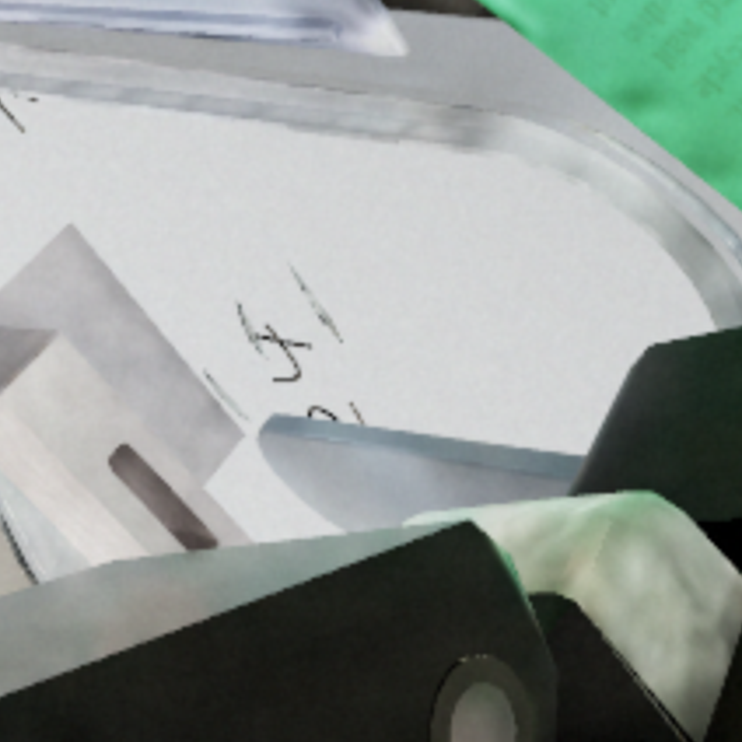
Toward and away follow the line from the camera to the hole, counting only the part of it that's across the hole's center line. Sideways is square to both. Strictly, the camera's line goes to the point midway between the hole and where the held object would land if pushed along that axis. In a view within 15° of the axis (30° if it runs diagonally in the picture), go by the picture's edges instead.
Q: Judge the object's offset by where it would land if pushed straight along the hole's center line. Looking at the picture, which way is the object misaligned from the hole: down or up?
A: Up

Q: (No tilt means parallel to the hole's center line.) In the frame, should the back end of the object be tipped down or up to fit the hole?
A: down

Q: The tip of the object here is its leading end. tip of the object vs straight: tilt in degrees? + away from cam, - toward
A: -6°

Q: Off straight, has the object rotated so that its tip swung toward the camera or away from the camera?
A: Toward the camera

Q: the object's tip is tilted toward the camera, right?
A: yes
